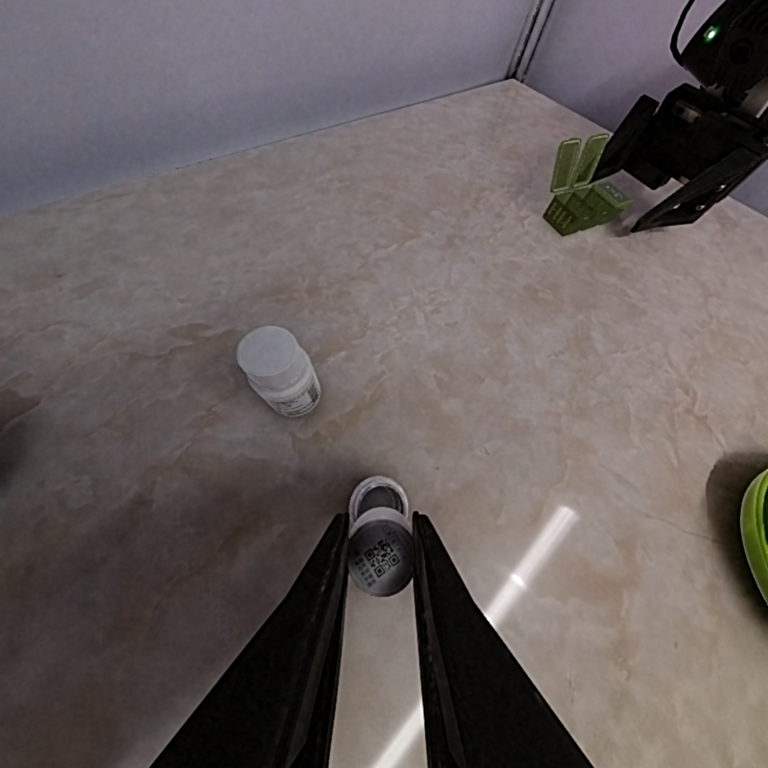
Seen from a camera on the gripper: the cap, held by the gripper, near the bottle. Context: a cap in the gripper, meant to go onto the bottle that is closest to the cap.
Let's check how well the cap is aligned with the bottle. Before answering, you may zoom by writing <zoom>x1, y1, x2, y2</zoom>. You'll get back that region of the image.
<zoom>250, 440, 480, 670</zoom>
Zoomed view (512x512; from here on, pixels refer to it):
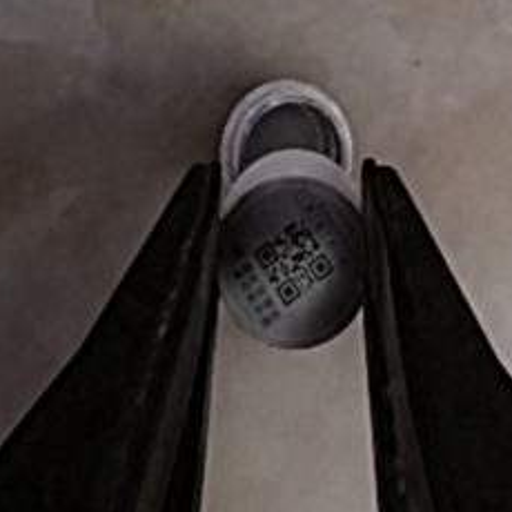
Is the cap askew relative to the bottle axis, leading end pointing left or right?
Right
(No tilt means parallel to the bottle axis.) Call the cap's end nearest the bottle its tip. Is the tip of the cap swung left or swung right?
It's swung right.
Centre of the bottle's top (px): [294, 156]
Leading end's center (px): [294, 228]
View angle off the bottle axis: 6 degrees
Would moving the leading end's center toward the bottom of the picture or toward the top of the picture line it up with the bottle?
Up
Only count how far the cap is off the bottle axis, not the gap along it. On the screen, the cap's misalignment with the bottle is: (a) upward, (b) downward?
(b) downward
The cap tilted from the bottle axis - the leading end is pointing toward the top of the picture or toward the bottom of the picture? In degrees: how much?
13 degrees up
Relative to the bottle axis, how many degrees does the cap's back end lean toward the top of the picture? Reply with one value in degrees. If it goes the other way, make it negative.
-13
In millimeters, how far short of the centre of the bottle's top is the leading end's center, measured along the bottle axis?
Unclear from nearly end-on: about 0 to 11 mm. A look from the side would settle it.
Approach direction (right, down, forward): [-0.09, 0.40, 0.91]
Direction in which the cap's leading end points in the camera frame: [0.01, 0.17, 0.98]
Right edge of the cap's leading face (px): [368, 230]
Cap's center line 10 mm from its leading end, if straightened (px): [300, 240]
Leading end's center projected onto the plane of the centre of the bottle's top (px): [292, 223]
